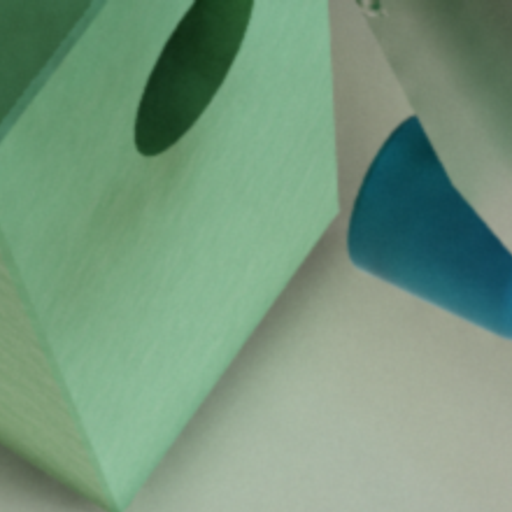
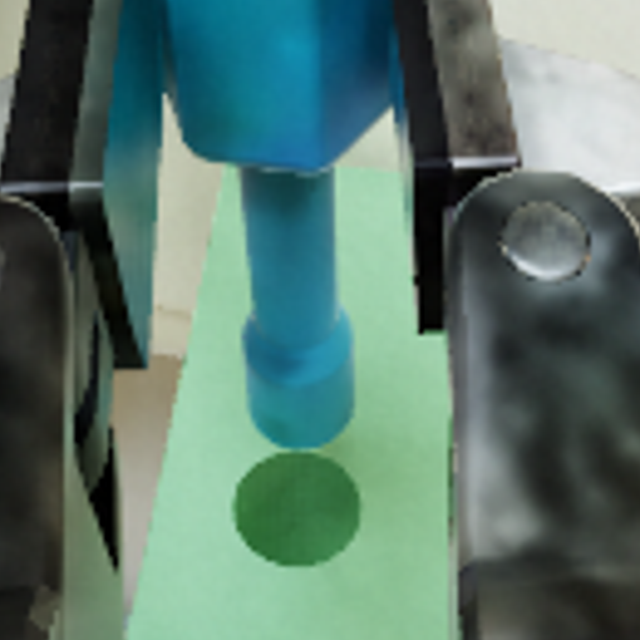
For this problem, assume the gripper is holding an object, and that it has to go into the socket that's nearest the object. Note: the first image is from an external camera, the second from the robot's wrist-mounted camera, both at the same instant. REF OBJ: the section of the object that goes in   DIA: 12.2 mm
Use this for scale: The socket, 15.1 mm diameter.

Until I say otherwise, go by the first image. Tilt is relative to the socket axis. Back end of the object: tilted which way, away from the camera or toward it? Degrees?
Toward the camera, 6°
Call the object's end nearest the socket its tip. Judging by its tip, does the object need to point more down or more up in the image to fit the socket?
up
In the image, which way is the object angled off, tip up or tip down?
Tip down
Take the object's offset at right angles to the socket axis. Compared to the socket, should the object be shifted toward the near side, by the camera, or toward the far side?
Toward the near side, 1.6 mm.
